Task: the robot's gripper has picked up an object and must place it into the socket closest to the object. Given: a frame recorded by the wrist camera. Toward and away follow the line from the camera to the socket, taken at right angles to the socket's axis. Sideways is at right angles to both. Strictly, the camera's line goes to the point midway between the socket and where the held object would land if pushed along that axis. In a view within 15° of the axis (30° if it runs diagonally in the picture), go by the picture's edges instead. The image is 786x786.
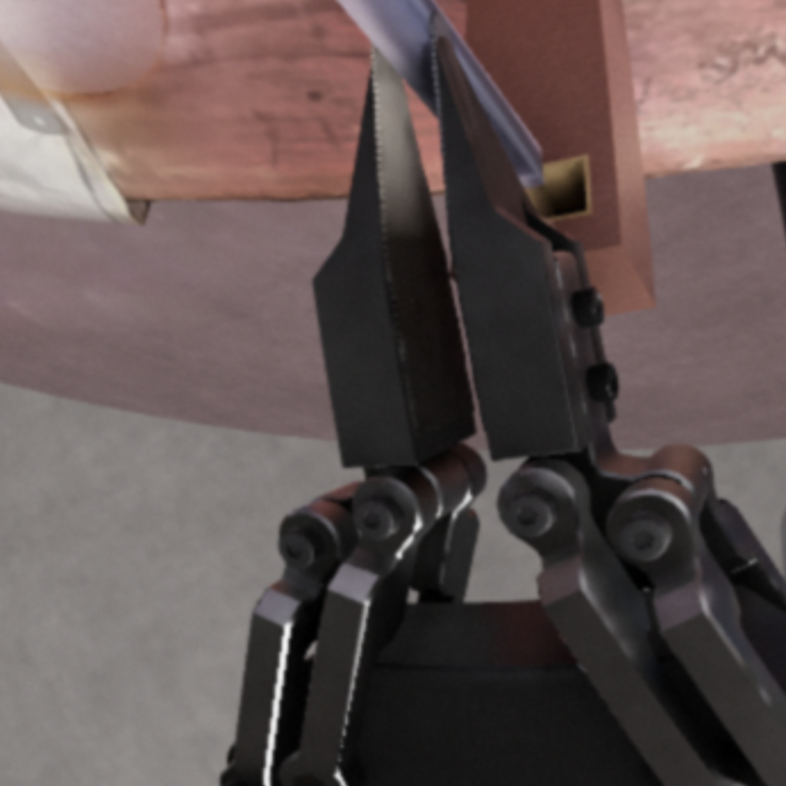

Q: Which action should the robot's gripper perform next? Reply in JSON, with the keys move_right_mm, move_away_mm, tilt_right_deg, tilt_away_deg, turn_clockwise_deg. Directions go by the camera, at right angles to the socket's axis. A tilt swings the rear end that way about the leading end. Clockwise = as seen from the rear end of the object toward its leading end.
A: {"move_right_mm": 3.4, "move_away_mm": -4.6, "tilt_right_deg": 3, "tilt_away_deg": 2, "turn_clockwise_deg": 3}

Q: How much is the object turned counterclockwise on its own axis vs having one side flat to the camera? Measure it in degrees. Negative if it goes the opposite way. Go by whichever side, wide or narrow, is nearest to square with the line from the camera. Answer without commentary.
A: -28

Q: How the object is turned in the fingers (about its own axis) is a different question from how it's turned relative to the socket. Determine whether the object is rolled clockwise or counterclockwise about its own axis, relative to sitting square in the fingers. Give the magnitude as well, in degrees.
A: counterclockwise, 1°

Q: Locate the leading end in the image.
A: [522, 171]

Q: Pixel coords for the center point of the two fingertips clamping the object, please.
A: [407, 13]

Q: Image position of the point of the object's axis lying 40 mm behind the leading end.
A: [422, 45]

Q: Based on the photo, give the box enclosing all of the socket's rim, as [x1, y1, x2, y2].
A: [527, 159, 586, 221]

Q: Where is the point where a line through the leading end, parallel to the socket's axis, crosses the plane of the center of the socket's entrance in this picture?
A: [530, 183]

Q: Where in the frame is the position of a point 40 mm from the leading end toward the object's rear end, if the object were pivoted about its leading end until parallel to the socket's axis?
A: [431, 33]

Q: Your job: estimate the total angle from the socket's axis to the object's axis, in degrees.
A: 3°
